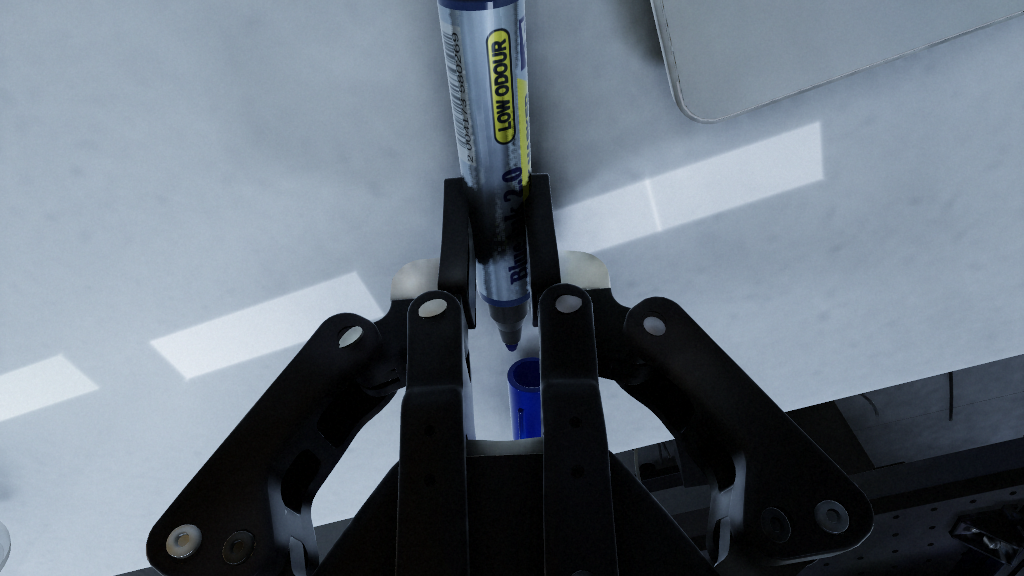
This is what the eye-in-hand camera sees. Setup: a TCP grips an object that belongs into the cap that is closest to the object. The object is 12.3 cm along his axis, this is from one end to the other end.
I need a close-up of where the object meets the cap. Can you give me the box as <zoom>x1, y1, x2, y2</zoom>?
<zoom>440, 270, 570, 400</zoom>
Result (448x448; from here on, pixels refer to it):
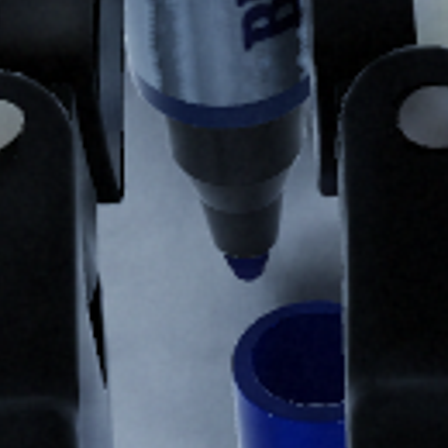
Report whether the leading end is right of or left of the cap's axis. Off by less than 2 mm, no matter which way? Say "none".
left
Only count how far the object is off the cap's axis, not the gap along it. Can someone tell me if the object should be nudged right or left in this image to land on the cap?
It should be nudged right.
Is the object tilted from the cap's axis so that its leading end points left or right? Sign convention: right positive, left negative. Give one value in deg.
+1.0
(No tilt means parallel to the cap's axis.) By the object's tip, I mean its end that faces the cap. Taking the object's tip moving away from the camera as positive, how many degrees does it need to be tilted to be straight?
-7.7°
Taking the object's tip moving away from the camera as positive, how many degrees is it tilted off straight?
7.7°
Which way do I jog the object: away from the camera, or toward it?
toward
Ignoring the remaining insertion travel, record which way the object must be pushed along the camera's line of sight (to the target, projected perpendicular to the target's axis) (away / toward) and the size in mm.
Toward, 2.5 mm
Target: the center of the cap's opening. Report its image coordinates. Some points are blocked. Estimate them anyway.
(317,357)
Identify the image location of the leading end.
(249,277)
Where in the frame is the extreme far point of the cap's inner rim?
(314,312)
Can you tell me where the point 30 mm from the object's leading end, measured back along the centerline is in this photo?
(230,66)
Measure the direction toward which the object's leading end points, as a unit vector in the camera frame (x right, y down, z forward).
[0.06, 0.72, 0.69]
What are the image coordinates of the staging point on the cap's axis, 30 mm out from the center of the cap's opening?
(309,130)
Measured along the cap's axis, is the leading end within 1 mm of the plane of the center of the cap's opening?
no
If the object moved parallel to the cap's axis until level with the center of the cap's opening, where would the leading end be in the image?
(252,343)
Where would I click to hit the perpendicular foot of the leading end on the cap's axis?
(314,292)
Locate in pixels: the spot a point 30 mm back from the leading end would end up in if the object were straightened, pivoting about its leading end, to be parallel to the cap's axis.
(235,38)
